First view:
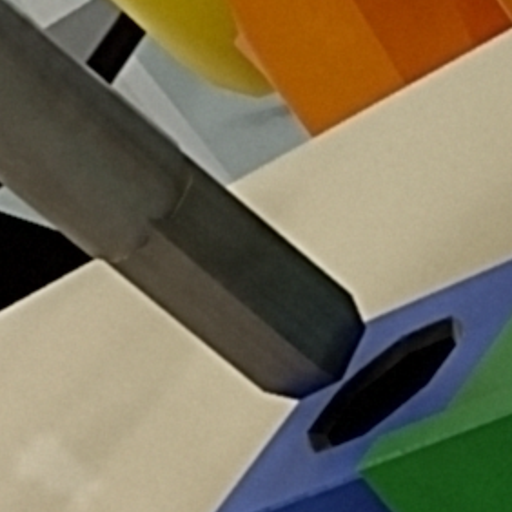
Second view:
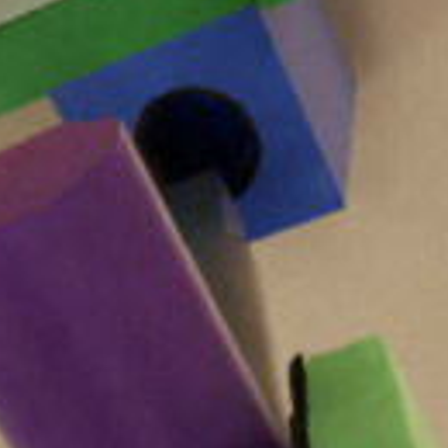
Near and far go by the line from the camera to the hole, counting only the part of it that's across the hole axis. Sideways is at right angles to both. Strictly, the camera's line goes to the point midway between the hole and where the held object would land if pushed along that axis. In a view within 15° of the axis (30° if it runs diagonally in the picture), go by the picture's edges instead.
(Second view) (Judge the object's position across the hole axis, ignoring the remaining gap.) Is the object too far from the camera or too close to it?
Too far from the camera, by 5.0 mm.
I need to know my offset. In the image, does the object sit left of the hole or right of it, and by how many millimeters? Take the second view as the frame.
Right of it, 2.5 mm
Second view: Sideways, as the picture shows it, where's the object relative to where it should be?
Too far right
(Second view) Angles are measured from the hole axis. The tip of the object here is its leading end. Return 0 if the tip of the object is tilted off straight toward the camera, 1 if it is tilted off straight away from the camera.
1
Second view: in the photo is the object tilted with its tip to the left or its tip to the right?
left
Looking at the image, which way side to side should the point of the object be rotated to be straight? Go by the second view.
Right
